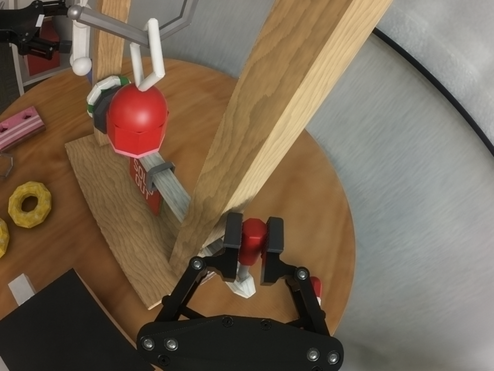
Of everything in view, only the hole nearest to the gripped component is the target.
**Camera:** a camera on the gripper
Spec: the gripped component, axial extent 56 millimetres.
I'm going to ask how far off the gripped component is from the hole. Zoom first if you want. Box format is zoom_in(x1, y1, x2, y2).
zoom_in(190, 230, 290, 330)
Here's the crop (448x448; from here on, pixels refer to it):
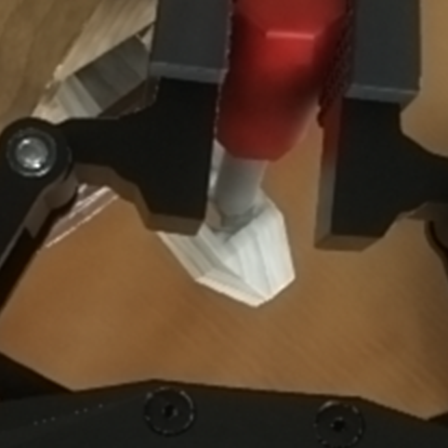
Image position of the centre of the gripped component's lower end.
(230, 207)
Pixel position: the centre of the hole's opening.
(224, 202)
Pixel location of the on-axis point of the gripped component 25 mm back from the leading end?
(253, 126)
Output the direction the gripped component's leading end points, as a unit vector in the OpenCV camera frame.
[-0.14, 0.72, 0.68]
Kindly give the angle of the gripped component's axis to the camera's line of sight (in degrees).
27
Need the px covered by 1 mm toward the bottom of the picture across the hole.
6.2
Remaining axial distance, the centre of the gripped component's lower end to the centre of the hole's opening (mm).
1.3 mm
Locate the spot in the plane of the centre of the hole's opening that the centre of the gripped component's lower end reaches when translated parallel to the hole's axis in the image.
(227, 209)
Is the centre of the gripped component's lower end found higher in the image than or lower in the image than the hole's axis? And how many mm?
1.1 mm lower
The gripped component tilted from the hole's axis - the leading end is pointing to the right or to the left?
Right
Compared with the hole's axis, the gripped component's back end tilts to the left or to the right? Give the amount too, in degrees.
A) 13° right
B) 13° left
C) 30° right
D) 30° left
B
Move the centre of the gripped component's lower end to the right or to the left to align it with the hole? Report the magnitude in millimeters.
0.4 mm left
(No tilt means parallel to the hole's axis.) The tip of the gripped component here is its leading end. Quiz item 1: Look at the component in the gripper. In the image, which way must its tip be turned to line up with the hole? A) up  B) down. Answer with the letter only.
A
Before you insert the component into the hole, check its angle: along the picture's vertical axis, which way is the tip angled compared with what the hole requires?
Down
